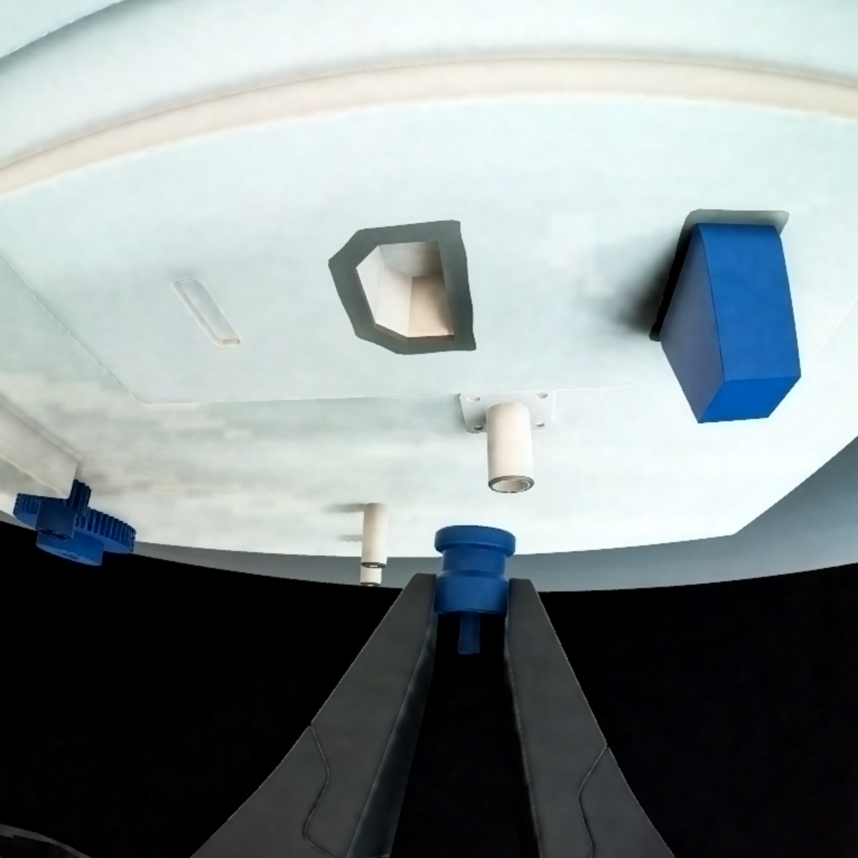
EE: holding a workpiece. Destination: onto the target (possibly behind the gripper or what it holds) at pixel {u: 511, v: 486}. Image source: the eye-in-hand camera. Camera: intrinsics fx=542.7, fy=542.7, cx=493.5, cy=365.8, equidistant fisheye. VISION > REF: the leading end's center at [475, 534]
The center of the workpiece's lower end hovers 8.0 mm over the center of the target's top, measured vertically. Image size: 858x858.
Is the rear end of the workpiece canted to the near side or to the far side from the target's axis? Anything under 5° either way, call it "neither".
neither
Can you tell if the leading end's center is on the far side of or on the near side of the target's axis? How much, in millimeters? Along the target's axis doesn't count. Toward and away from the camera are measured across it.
3 mm to the far side
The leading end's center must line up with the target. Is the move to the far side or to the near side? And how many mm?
3 mm to the near side
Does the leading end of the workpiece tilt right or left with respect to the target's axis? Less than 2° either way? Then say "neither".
right
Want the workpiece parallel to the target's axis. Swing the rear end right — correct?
yes
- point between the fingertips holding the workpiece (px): [480, 583]
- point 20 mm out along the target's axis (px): [516, 595]
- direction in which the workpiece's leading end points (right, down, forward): [0.05, -0.85, 0.53]
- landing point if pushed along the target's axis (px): [474, 493]
